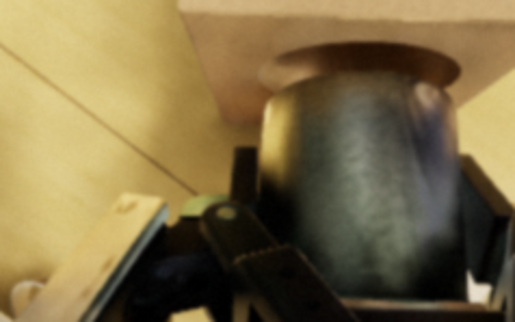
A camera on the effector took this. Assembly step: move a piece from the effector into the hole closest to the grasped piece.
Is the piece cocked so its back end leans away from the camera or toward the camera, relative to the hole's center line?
toward
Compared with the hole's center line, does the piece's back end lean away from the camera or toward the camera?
toward
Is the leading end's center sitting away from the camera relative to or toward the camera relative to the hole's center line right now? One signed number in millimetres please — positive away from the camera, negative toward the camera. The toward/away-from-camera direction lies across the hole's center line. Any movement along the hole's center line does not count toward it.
3
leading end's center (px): [358, 107]
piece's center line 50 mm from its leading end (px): [356, 273]
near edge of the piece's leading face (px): [358, 67]
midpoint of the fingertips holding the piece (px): [348, 173]
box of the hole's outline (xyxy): [258, 41, 460, 104]
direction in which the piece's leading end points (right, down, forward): [0.05, -0.97, 0.24]
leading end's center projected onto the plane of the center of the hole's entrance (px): [358, 81]
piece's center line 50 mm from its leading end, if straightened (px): [355, 273]
